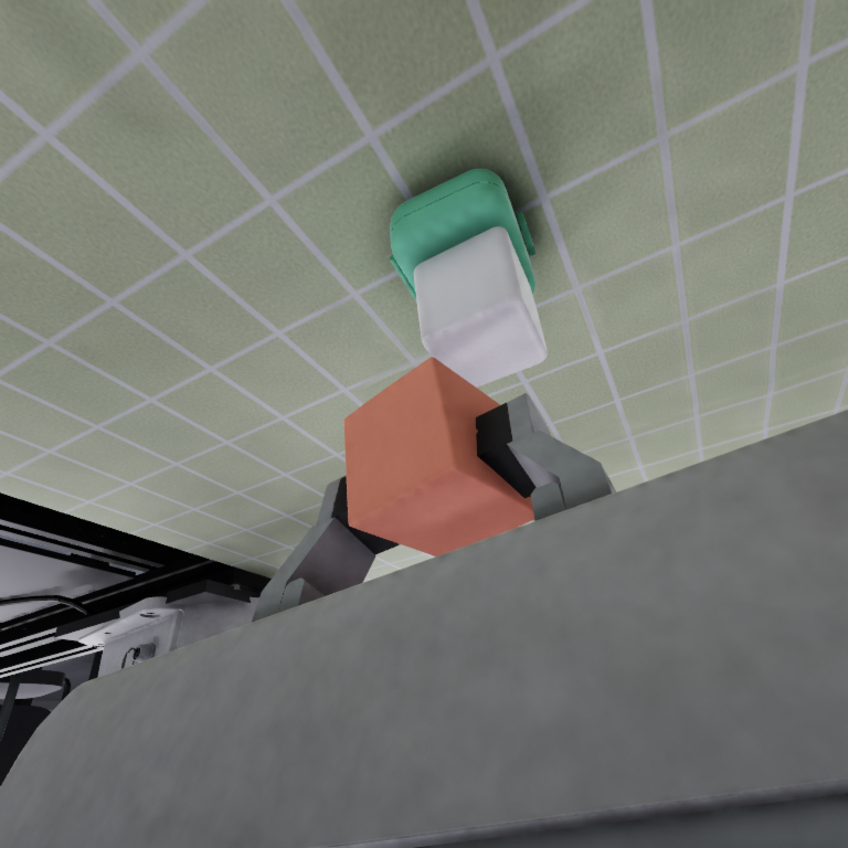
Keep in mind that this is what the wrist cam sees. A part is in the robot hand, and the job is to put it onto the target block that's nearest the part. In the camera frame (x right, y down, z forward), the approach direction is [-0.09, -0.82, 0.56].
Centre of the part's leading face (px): (429, 415)
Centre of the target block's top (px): (485, 351)
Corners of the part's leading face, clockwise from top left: (342, 420), (431, 352), (513, 411), (427, 463)
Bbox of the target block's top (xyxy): [415, 295, 551, 396]
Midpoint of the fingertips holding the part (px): (435, 453)
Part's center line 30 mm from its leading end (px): (441, 508)
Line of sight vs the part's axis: 51 deg
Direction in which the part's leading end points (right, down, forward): [-0.10, -0.78, 0.62]
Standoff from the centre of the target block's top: 22.5 mm
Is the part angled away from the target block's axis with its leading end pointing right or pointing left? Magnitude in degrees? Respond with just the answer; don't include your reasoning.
Left, 1 deg
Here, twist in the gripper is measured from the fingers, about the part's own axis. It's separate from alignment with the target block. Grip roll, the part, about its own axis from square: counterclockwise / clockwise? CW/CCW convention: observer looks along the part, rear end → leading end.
Counterclockwise
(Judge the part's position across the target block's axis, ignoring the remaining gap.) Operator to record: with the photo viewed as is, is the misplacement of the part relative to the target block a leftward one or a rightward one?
Leftward
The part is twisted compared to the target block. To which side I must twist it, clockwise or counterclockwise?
Clockwise
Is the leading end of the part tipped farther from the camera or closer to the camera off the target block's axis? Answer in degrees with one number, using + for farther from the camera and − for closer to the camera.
4
